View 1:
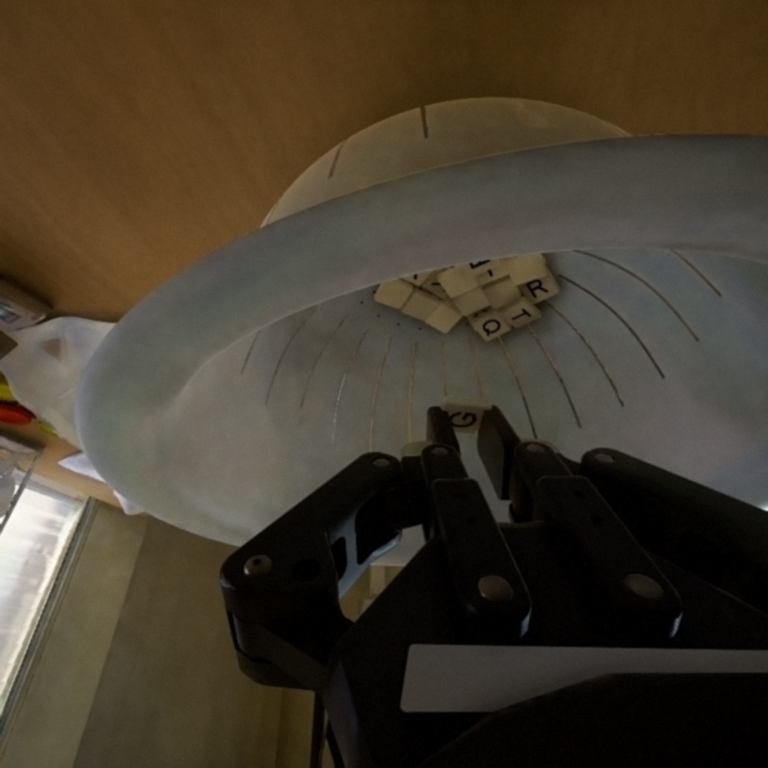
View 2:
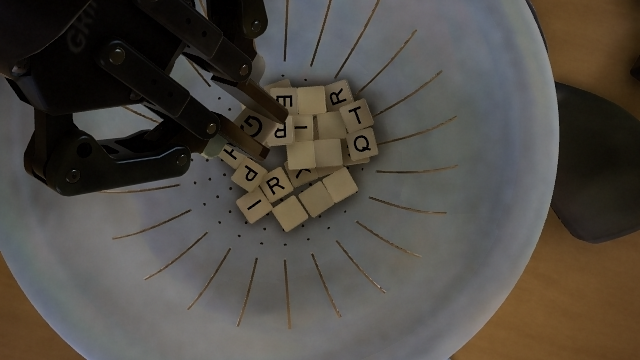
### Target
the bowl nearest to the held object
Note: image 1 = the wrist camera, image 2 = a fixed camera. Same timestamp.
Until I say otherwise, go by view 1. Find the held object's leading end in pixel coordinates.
[460, 410]
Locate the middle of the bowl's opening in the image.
[459, 368]
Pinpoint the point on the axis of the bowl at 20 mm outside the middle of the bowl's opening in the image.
[464, 404]
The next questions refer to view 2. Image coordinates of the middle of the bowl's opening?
[277, 140]
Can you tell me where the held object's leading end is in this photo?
[253, 129]
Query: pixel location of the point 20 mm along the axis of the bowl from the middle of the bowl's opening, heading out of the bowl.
[276, 134]
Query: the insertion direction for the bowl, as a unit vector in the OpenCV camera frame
[-0.05, 0.09, 0.99]
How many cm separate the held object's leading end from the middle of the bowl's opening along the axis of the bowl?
3.0 cm
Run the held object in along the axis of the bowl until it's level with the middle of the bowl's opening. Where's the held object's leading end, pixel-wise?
[256, 139]
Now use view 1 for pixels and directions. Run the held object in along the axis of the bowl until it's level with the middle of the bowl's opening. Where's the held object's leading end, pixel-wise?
[453, 354]
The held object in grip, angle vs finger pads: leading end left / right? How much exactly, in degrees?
0.1 degrees right
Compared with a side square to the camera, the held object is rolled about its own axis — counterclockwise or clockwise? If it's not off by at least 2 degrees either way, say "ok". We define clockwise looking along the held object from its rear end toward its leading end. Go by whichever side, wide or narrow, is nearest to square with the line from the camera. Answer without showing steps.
Clockwise
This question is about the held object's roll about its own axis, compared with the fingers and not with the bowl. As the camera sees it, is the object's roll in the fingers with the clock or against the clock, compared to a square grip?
with the clock
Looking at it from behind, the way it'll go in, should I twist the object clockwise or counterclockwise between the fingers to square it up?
counterclockwise
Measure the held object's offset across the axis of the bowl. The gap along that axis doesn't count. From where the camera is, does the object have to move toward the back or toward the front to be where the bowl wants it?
back
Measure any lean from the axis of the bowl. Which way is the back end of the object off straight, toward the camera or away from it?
Toward the camera, by 6.1°.
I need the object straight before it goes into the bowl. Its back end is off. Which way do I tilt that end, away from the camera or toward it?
Away from the camera.
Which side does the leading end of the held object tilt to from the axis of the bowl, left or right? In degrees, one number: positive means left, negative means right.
1.6
